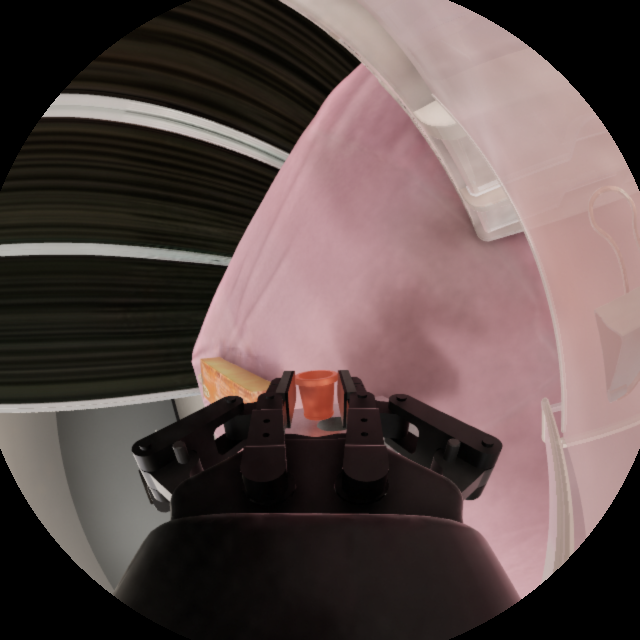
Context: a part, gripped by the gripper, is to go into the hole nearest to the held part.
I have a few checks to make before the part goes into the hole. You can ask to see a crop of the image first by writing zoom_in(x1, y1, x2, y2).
zoom_in(260, 340, 390, 470)
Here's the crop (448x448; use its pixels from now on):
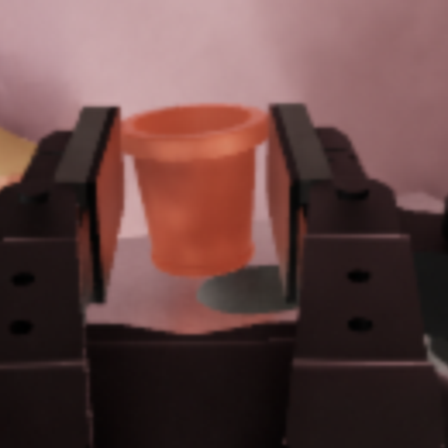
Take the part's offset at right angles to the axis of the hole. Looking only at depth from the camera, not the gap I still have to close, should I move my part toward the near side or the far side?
Toward the near side.
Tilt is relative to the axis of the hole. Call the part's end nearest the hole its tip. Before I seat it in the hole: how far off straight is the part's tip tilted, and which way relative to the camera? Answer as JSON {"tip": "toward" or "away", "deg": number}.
{"tip": "away", "deg": 3}
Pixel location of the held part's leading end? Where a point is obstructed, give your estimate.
(203, 257)
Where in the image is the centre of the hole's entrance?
(263, 288)
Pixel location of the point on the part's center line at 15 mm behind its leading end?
(197, 189)
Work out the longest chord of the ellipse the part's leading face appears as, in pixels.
104
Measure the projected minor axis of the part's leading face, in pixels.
39
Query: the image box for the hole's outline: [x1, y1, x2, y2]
[196, 264, 330, 315]
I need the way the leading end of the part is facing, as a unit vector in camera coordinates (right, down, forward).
[0.07, 1.00, 0.00]
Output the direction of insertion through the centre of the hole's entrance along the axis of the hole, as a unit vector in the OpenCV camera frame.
[0.09, 0.99, -0.06]
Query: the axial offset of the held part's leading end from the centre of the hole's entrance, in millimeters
6.3
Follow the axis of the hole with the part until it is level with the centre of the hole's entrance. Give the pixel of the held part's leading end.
(205, 285)
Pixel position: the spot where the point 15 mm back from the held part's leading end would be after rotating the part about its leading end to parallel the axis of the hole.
(196, 188)
